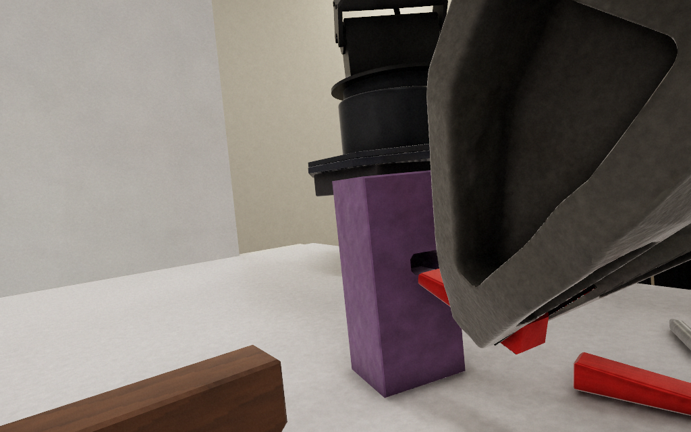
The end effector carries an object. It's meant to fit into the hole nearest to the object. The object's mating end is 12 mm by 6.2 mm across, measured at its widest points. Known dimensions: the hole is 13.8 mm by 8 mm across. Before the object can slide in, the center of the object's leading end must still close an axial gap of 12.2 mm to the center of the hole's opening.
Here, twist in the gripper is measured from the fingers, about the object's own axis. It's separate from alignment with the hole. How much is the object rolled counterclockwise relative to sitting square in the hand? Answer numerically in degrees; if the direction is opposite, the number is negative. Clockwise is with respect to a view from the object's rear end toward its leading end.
4

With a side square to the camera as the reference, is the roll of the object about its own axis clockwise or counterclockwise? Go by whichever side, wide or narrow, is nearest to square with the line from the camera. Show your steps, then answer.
Across its leading end, its midline runs from [429, 281] to [430, 268]
Square to the camera, that would run from [426, 281] to [433, 269]
So it's rolled about 35° counterclockwise
Answer: Counterclockwise

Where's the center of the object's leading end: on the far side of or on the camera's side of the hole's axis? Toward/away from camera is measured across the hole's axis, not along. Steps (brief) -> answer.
Leading end at [429, 275], hole at [426, 262]
Gap along the axis ≈ 12.2 mm
Pushed straight in, it lands at [410, 270]
Its miss has a component of 13.8 px towards the camera
Scale that way ≈ 2.26 px/mm
Offset = 13.8 / 2.26 = 6.1 mm
Answer: Camera's side

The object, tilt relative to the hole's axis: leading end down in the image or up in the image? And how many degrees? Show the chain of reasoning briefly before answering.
Leading end at [429, 275]
30 mm back along its center line: [498, 314]
If it were straight, that would be at [493, 291]
The difference has a component of 21.1 px down in the image
At about 3.61 px/mm, that's 21.1 / 3.61 = 5.8 mm
Its rear end leans asin(5.8 / 30) = 11° that way, so its leading end points up in the image
Answer: 11° up

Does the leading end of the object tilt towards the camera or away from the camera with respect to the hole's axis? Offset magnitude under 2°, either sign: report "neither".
Towards

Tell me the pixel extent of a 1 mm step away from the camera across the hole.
2.2

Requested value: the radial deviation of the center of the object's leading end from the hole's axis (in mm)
7.4
